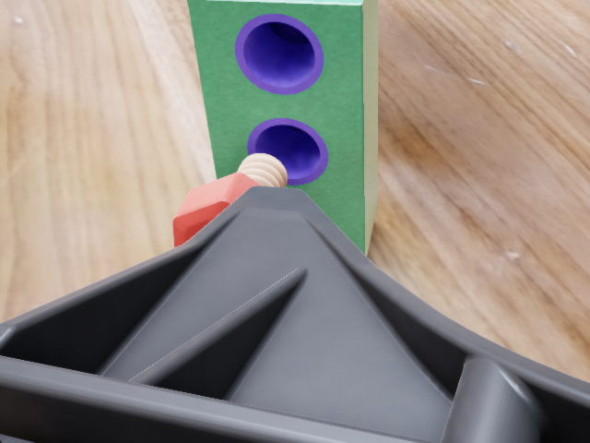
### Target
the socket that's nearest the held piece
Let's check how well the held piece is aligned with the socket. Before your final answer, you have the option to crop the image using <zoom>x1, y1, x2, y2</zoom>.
<zoom>160, 50, 340, 230</zoom>
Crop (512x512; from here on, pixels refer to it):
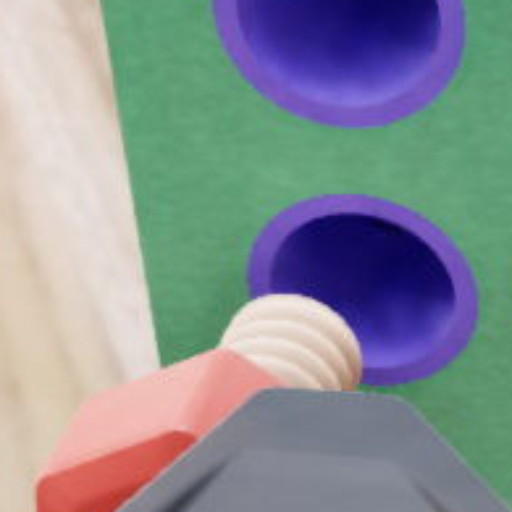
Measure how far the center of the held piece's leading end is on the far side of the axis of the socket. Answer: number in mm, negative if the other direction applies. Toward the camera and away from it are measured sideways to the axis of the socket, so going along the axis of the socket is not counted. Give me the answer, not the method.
3
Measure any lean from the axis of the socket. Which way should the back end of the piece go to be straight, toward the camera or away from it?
Away from the camera, by 7°.
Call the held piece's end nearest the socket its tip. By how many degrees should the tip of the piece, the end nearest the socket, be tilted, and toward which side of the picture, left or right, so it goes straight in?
3° to the left
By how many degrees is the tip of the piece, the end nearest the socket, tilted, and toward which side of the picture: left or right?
3° to the right
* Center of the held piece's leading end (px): (296, 350)
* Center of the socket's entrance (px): (362, 292)
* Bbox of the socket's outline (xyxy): [269, 213, 455, 367]
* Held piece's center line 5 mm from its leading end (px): (281, 380)
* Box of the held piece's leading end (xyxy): [227, 288, 364, 410]
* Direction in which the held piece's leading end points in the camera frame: [0.22, -0.55, 0.81]
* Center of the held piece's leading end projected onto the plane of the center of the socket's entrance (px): (314, 301)
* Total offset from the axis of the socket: 5 mm
